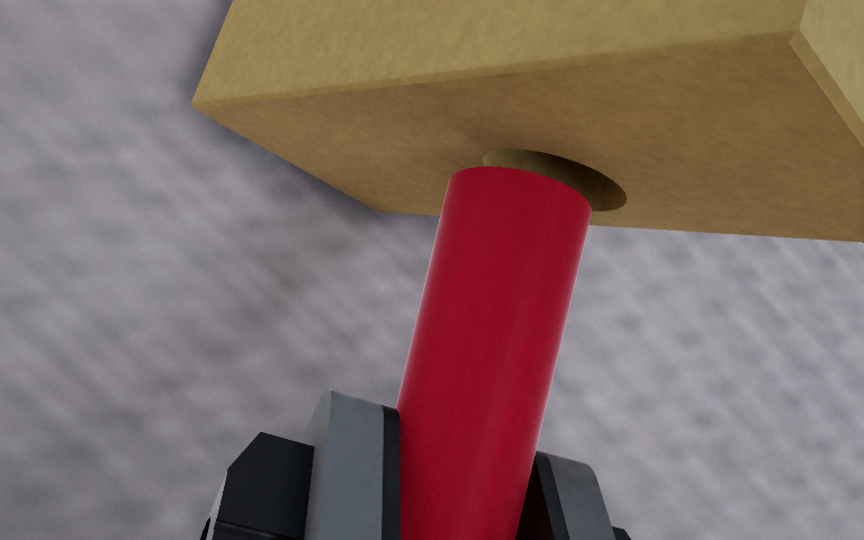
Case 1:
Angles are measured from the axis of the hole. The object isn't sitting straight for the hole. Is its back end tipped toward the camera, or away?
Toward

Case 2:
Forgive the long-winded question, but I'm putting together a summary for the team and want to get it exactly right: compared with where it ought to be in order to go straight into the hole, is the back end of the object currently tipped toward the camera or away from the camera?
Toward

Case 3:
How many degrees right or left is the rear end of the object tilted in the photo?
4° right.

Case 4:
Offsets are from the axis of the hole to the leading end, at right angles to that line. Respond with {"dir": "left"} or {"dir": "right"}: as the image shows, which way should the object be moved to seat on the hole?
{"dir": "right"}

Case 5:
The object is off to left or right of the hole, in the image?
Left

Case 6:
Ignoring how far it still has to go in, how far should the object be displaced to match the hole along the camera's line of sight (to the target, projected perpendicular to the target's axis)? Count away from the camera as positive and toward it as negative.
+6.8 mm

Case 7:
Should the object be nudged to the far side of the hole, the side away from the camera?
Yes
